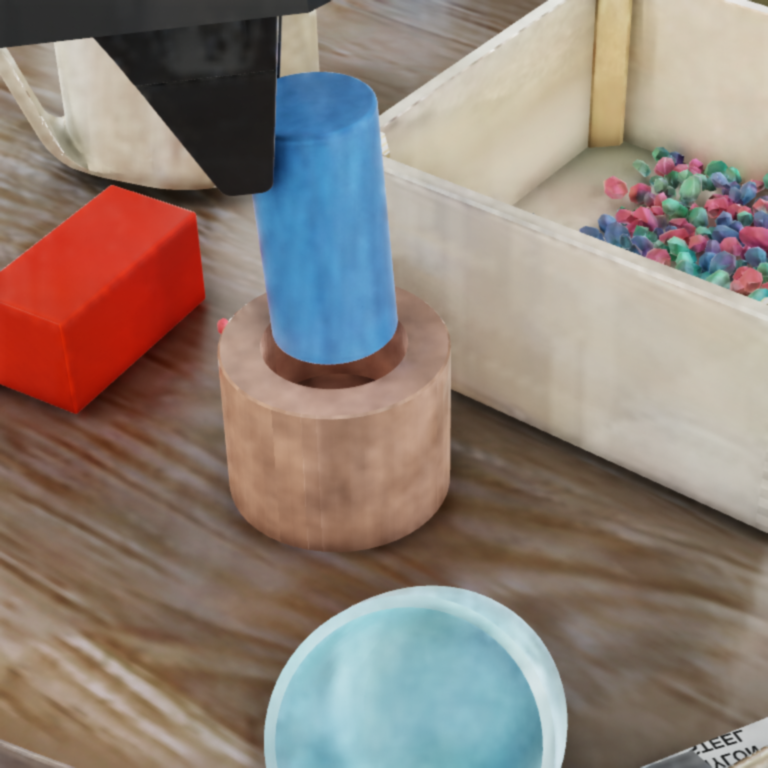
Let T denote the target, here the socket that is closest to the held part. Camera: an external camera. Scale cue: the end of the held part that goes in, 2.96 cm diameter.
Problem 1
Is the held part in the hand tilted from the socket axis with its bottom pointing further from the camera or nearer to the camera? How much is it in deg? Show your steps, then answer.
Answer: Bottom at [335, 327]
50 mm back along its center line: [314, 143]
If it were straight, that would be at [327, 143]
The difference has a component of 1.3 px further from the camera
At about 2.39 px/mm, that's 1.3 / 2.39 = 0.5 mm
Its back end leans asin(0.5 / 50) = 1° that way, so its bottom points nearer to the camera
So: 1 degree nearer

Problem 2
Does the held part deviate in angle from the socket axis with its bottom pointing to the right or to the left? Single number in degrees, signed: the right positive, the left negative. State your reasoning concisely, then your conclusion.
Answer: Bottom at [335, 327]
50 mm back along its center line: [314, 143]
If it were straight, that would be at [327, 143]
The difference has a component of 12.9 px to the left
At about 4.59 px/mm, that's 12.9 / 4.59 = 2.8 mm
Its back end leans asin(2.8 / 50) = 3° that way, so its bottom points to the right
So: 3

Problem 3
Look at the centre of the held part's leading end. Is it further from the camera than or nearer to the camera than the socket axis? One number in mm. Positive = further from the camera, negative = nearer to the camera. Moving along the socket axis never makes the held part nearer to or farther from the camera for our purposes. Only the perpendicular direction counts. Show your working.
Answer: Bottom at [335, 327], socket at [334, 343]
Gap along the axis ≈ 4.4 mm
Pushed straight in, it lands at [335, 342]
Its miss has a component of 0.4 px further from the camera
Scale that way ≈ 2.56 px/mm
Offset = 0.4 / 2.56 = 0.2 mm
So: 0.2
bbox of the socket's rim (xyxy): [260, 299, 407, 389]
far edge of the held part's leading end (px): [333, 291]
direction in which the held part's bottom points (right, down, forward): [0.07, 0.79, 0.61]
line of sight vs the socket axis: 53 degrees
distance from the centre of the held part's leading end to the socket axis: 0.4 mm
